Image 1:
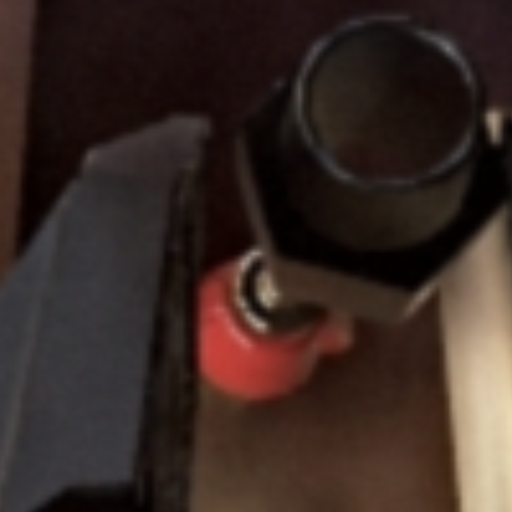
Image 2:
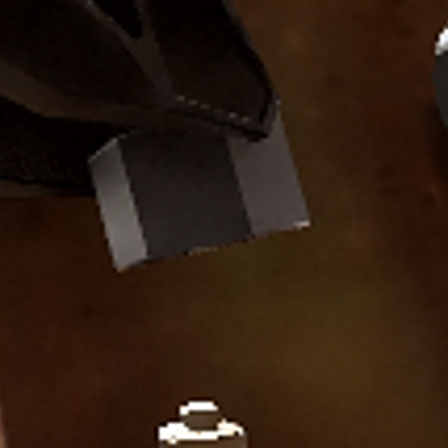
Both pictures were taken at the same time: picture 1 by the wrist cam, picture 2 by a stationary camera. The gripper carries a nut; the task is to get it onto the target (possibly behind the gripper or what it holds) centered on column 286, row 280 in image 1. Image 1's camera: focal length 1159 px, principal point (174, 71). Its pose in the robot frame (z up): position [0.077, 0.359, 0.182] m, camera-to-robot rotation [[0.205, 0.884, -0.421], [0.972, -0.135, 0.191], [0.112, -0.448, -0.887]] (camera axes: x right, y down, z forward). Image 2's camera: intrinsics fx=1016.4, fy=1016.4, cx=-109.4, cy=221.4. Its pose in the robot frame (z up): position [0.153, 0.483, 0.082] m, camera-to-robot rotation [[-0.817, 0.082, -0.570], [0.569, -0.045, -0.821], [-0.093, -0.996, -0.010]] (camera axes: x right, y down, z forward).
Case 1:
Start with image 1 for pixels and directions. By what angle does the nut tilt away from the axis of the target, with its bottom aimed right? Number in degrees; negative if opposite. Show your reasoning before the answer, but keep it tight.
Bottom at (357, 206)
30 mm back along its center line: (391, 100)
If it were straight, that would be at (454, 73)
The difference has a component of 64.3 px left
At about 12.56 px/mm, that's 64.3 / 12.56 = 5.1 mm
Its back end leans asin(5.1 / 30) = 10° that way, so its bottom points right
Answer: +10
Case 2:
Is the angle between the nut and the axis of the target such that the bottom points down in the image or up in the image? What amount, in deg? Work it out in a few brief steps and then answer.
Bottom at (357, 206)
30 mm back along its center line: (391, 100)
If it were straight, that would be at (454, 73)
The difference has a component of 27.2 px down in the image
At about 11.66 px/mm, that's 27.2 / 11.66 = 2.3 mm
Its back end leans asin(2.3 / 30) = 4° that way, so its bottom points up in the image
Answer: Up, 4 degrees
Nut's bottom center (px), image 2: (210, 248)
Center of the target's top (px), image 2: (198, 406)
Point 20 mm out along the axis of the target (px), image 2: (185, 256)
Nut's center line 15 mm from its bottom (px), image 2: (180, 137)
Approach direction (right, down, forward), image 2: [0.09, 1.00, 0.01]
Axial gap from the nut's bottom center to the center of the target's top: 20.9 mm
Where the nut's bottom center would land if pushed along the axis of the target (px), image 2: (224, 408)
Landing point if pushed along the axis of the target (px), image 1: (312, 268)
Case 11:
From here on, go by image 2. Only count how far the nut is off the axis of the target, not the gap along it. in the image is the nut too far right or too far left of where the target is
too far right
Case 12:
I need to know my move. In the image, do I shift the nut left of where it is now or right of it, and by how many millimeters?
Left of it, 3.2 mm
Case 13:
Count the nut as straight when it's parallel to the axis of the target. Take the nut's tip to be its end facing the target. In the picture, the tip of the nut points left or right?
right
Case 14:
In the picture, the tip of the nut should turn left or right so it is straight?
left
